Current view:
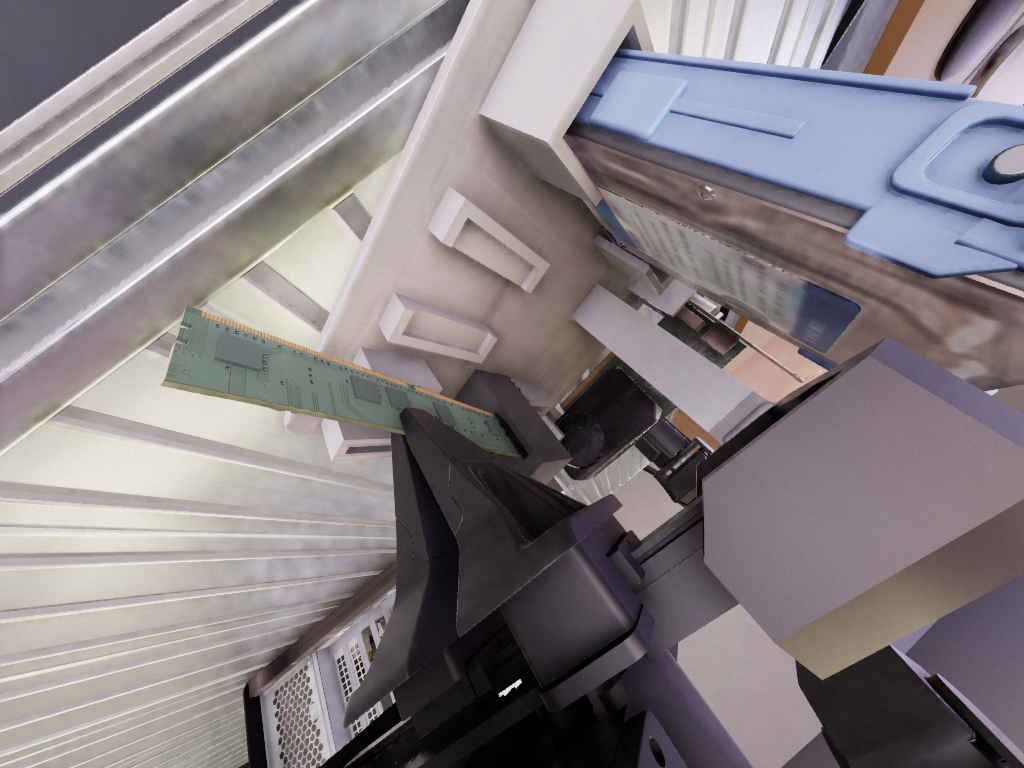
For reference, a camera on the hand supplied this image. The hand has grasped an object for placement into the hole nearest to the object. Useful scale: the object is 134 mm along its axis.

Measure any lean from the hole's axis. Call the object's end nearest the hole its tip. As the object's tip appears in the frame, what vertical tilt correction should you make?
Tip tilted up
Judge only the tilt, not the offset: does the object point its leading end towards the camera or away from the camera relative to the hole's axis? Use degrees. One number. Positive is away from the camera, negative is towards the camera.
3
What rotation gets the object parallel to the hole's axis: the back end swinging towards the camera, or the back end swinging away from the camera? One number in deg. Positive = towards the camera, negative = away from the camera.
-3
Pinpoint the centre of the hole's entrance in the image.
(509, 434)
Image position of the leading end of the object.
(506, 434)
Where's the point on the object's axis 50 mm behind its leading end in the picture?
(440, 415)
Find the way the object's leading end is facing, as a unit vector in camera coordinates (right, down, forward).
[0.57, 0.29, 0.77]
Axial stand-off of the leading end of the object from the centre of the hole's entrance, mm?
2.2 mm
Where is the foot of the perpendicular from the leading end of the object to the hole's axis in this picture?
(507, 434)
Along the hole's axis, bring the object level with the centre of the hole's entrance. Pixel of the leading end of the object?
(509, 434)
